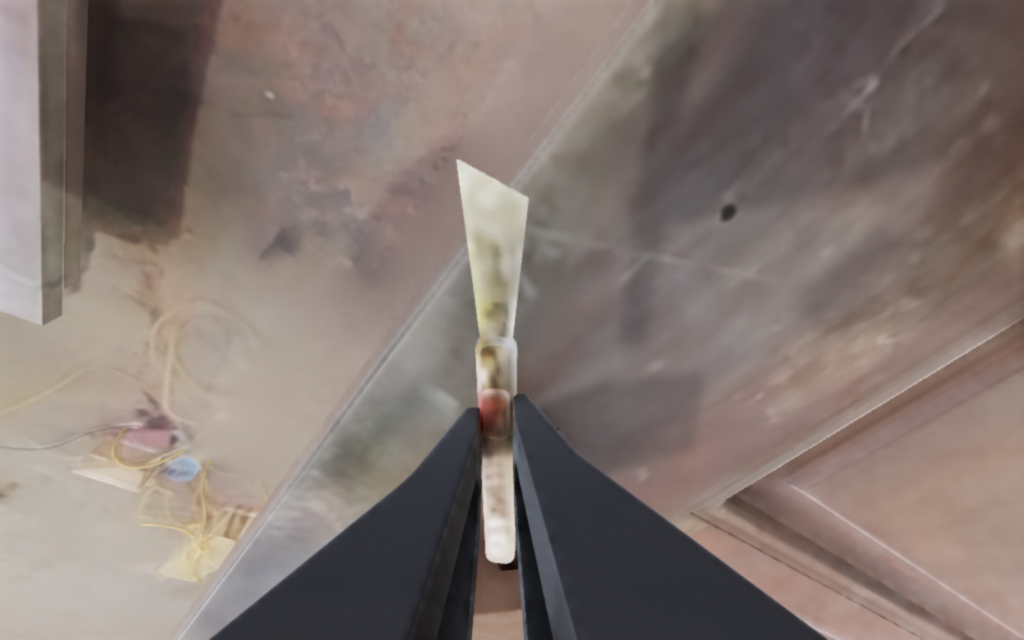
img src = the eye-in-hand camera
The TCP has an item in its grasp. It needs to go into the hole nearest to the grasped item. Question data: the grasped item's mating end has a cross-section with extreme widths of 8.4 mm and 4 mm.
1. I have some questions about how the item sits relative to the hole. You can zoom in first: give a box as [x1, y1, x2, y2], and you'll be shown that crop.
[410, 420, 630, 640]
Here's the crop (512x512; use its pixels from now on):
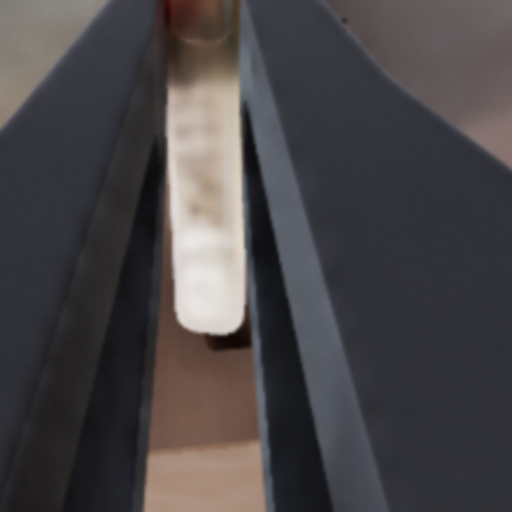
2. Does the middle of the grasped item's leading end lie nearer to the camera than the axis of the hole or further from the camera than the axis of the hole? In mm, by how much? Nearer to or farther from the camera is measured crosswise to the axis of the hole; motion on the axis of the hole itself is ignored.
Nearer, 8.4 mm
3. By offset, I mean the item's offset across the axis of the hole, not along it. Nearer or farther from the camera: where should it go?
farther
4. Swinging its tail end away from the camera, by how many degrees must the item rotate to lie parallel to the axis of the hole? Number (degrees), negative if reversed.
-1
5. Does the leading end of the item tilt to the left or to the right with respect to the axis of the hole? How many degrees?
Left, 8°
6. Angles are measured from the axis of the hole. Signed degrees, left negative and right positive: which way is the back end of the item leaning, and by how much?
+8°
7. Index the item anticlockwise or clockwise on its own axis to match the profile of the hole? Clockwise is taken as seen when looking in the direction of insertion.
Anticlockwise
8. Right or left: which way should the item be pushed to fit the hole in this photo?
It should be pushed to the right.
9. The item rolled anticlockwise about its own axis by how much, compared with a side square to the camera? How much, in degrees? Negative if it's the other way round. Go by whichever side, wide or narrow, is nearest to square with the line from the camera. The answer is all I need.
-9
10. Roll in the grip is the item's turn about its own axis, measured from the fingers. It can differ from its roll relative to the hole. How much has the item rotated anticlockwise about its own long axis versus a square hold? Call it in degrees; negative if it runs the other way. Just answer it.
-8
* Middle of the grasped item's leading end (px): (210, 321)
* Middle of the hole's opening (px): (239, 327)
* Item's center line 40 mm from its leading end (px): (205, 94)
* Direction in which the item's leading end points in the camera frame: [0.00, 0.88, 0.48]
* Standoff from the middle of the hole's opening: 19.3 mm
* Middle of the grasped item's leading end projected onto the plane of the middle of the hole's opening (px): (231, 397)
